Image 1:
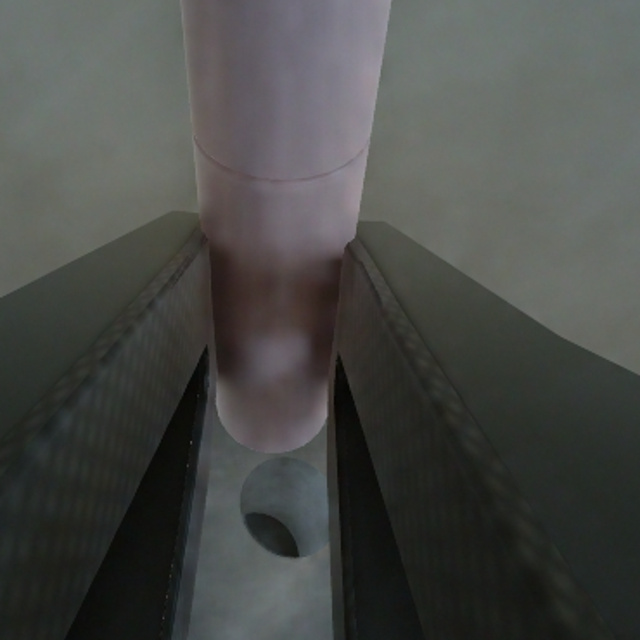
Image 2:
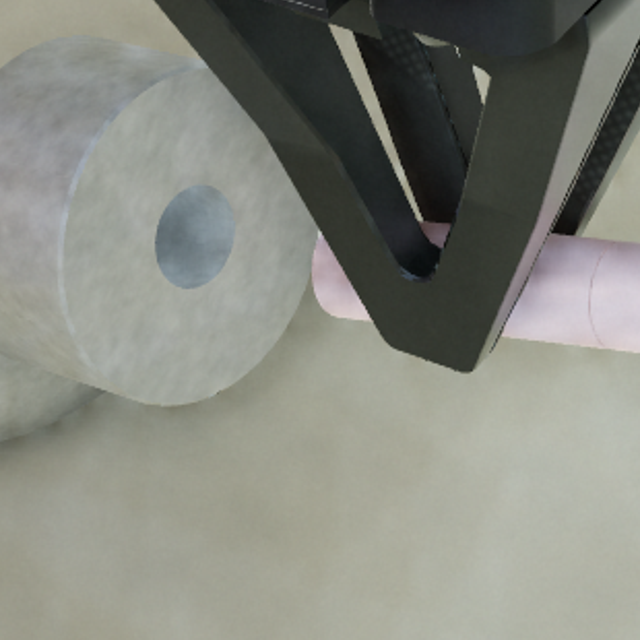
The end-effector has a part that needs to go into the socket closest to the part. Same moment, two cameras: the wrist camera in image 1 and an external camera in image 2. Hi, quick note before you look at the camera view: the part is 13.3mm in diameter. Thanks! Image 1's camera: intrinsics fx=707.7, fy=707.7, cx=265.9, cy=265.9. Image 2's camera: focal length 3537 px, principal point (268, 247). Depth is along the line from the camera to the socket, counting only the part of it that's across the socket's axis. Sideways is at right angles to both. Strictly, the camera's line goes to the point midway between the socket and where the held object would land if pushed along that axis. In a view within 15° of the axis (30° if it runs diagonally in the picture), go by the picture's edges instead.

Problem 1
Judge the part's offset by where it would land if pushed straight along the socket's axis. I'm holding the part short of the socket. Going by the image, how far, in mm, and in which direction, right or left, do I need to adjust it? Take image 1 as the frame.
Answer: 8.1 mm, right

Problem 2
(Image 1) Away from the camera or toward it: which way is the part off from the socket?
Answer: away

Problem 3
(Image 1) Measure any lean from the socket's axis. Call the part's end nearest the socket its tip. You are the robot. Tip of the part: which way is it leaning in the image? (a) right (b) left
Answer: a
